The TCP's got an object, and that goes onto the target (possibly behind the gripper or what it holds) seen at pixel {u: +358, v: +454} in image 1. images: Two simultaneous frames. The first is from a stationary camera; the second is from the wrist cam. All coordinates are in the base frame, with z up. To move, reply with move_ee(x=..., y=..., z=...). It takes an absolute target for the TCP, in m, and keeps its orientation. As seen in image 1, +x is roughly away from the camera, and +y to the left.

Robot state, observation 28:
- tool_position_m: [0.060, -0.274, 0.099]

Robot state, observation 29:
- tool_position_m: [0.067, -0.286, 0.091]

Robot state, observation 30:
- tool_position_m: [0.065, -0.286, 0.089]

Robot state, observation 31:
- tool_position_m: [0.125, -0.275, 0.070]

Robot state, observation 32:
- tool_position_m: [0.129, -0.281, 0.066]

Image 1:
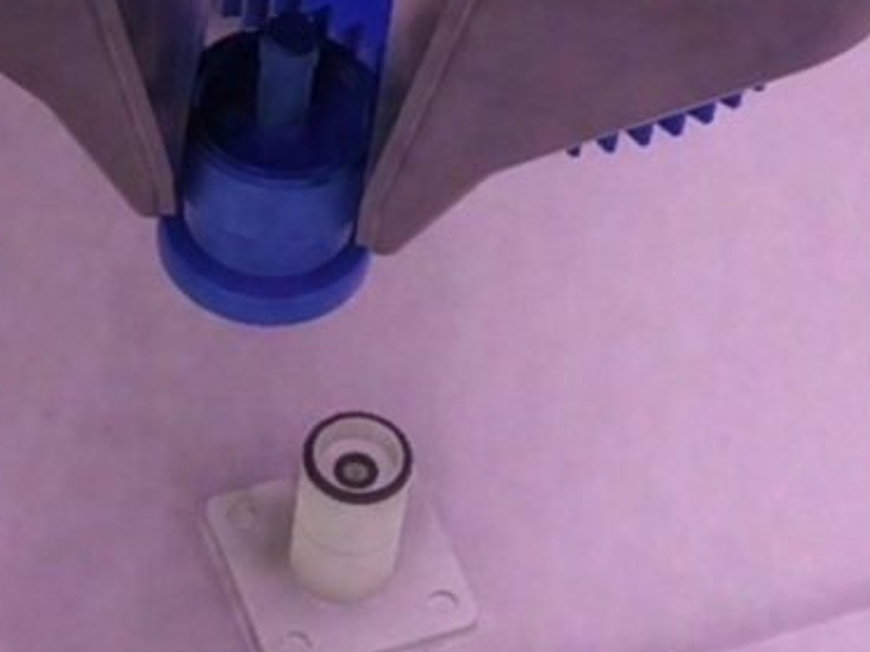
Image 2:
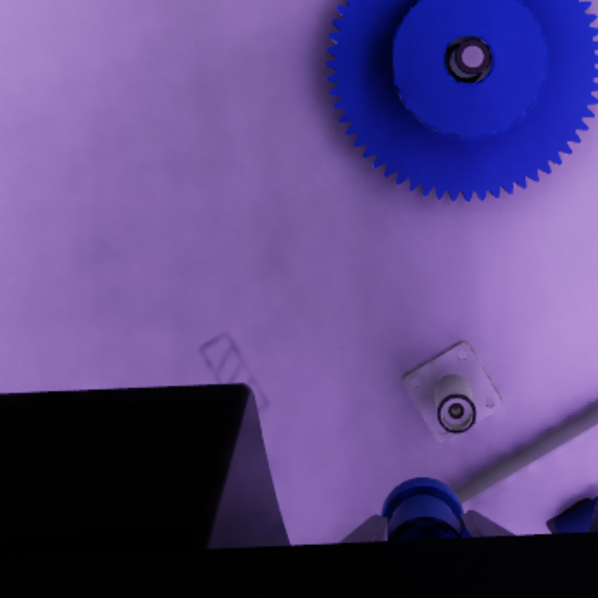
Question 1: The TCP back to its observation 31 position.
move_ee(x=0.125, y=-0.275, z=0.070)
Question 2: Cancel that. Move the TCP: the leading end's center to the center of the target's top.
move_ee(x=0.134, y=-0.291, z=0.033)
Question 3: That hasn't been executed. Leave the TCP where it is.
move_ee(x=0.129, y=-0.281, z=0.066)
